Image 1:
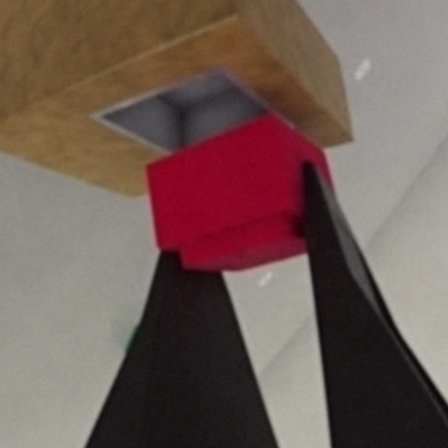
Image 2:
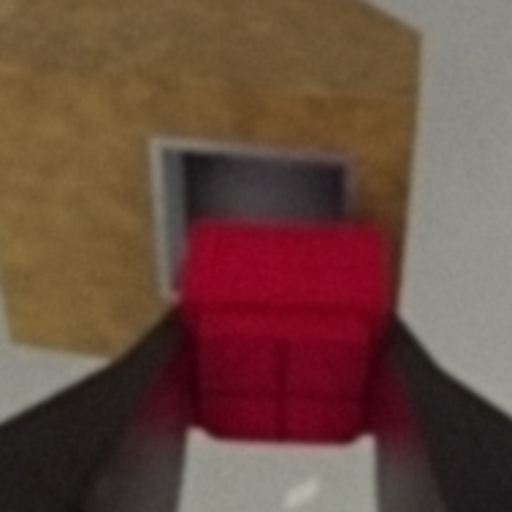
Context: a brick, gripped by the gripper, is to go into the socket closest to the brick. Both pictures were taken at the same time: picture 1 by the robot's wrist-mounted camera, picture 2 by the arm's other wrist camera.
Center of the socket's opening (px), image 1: [196, 121]
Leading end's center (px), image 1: [240, 157]
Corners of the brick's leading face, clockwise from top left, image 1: [144, 164], [271, 112], [325, 151], [218, 190]
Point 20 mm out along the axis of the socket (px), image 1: [199, 202]
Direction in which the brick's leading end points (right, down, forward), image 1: [-0.18, -0.92, 0.34]
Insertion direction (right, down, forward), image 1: [-0.06, -0.94, 0.35]
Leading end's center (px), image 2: [288, 294]
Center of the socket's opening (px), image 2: [252, 232]
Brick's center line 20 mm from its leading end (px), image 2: [282, 376]
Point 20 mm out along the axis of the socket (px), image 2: [230, 300]
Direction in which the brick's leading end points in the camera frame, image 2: [0.06, -0.48, 0.88]
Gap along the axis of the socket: 9.5 mm
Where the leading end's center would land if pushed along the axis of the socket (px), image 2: [295, 262]
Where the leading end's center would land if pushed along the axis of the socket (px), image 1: [237, 121]

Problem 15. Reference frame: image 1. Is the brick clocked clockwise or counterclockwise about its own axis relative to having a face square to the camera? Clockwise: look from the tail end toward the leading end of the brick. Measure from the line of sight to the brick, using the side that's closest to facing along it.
Counterclockwise

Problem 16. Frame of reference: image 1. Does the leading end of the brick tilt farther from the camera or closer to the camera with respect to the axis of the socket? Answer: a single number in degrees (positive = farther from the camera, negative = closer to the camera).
0.0

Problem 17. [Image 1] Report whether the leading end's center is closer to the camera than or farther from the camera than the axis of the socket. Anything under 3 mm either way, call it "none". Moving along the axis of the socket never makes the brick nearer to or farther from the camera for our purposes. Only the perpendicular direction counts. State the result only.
none

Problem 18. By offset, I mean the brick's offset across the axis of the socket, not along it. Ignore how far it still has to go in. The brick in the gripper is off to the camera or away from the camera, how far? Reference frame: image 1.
Away from the camera, 1.0 mm.

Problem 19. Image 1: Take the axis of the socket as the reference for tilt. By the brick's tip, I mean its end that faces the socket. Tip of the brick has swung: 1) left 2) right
1

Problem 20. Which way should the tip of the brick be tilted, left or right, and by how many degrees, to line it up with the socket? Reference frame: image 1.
Right, 6.8 degrees

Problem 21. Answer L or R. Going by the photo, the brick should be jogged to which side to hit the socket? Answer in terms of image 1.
L

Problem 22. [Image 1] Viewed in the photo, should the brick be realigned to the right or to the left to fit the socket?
Left

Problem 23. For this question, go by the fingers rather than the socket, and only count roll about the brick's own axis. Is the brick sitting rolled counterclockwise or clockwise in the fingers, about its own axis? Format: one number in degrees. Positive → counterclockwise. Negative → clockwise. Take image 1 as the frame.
0.4

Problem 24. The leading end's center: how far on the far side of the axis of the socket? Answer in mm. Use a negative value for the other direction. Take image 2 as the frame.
4.1

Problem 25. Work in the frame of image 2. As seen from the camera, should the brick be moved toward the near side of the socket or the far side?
near
